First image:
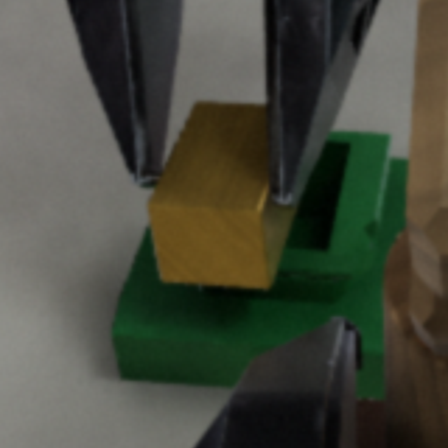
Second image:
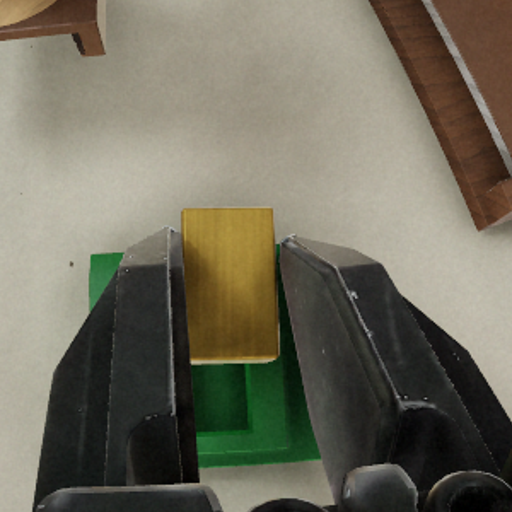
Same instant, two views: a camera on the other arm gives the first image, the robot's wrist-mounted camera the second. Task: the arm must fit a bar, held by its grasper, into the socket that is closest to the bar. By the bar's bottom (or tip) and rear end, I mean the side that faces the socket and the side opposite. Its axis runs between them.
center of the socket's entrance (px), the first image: (284, 190)
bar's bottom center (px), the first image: (236, 231)
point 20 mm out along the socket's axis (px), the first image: (276, 80)
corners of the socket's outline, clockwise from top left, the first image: (245, 136), (352, 141), (328, 251), (209, 244)
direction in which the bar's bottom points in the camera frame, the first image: [0.04, 0.76, 0.65]
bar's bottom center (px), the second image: (225, 294)
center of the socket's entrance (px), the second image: (202, 363)
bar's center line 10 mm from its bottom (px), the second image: (228, 285)
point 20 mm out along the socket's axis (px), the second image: (201, 356)
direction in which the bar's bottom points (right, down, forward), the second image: [0.00, 0.27, 0.96]
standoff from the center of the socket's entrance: 2 mm
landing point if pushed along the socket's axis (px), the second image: (225, 295)
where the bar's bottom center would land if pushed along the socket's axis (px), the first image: (237, 240)
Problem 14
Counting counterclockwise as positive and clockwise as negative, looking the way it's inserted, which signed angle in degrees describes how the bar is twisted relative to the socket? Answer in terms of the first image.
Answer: -2°
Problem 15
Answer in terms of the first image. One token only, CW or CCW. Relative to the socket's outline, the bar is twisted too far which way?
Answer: CW
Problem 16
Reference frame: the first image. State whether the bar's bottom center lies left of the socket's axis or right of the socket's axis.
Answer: left
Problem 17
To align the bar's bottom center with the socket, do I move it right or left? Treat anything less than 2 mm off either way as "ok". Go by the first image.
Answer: right
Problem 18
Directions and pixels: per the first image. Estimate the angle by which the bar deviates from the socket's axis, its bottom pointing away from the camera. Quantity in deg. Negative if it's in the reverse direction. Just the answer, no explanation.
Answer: -1
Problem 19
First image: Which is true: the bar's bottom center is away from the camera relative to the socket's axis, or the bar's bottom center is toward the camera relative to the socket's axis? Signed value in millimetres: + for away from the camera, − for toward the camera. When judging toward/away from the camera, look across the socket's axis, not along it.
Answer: -11
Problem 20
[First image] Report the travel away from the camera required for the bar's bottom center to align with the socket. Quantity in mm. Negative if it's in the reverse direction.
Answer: +11
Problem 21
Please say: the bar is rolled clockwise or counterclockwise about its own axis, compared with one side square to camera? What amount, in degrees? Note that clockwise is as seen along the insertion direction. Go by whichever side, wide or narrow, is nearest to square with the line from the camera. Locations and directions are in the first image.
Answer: 18 degrees clockwise
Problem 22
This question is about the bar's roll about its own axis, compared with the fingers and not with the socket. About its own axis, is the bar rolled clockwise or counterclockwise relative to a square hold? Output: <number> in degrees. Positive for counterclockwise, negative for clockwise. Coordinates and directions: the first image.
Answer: -3
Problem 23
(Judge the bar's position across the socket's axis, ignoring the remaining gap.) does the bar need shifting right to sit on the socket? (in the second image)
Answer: no
